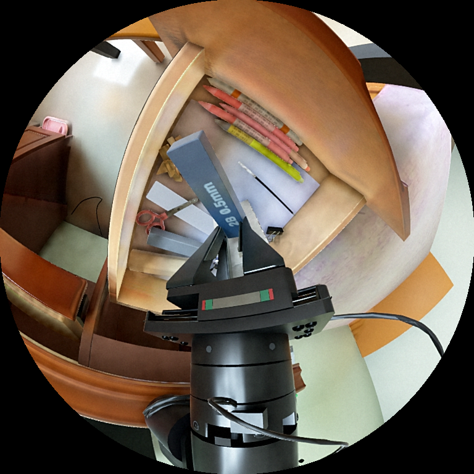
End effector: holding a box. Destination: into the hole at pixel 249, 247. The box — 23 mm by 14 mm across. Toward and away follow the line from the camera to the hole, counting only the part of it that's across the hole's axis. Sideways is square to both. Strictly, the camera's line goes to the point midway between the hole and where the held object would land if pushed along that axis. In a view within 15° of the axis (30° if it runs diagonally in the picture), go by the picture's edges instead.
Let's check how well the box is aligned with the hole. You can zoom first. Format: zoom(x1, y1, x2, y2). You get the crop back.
zoom(150, 120, 300, 270)
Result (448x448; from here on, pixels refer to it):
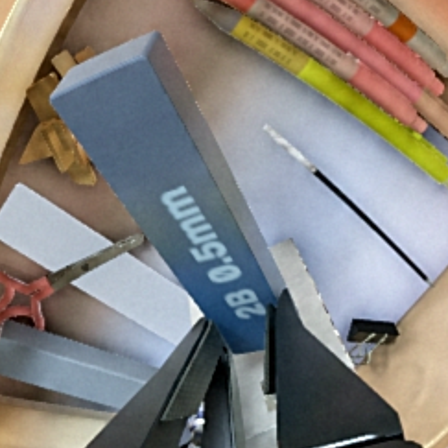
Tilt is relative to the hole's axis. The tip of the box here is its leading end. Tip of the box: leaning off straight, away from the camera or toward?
Away
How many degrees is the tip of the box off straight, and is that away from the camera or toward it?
12.0°, away from the camera
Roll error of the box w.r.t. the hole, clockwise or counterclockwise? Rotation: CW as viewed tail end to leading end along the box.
clockwise
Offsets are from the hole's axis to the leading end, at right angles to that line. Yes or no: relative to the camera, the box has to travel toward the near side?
Yes
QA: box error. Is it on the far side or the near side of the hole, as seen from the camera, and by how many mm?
Far side, 14.0 mm
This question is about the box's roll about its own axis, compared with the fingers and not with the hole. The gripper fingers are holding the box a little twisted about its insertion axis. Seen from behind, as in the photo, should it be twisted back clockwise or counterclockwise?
Counterclockwise
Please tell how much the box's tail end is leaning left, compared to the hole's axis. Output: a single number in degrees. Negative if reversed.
-1.0
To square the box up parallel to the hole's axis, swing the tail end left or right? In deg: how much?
1.0° left
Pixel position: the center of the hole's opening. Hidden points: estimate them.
[296, 382]
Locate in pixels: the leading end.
[266, 333]
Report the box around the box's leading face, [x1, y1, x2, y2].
[233, 311, 299, 356]
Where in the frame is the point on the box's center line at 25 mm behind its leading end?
[239, 288]
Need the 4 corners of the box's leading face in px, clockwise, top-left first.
[235, 322], [299, 311], [299, 346], [233, 356]
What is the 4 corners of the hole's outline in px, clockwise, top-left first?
[260, 381], [322, 352], [334, 382], [268, 413]
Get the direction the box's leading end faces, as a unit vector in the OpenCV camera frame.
[0.33, 0.51, 0.80]
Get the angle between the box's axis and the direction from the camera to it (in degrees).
38.4
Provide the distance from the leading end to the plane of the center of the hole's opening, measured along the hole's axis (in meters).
0.0128
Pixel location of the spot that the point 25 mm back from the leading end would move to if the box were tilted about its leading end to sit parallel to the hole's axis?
[232, 280]
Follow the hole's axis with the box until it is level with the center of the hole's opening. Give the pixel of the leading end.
[281, 357]
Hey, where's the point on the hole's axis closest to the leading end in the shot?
[280, 358]
